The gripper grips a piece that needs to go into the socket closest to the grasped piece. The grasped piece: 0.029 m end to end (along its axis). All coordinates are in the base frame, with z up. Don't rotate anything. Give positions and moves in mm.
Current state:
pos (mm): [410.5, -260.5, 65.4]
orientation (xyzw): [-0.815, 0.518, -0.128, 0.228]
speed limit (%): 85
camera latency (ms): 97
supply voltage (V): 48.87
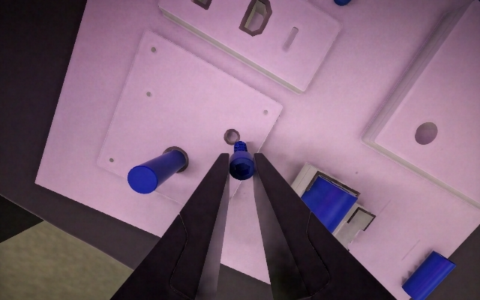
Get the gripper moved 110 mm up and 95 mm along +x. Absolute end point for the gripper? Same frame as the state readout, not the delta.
[505.5, -260.5, 175.4]
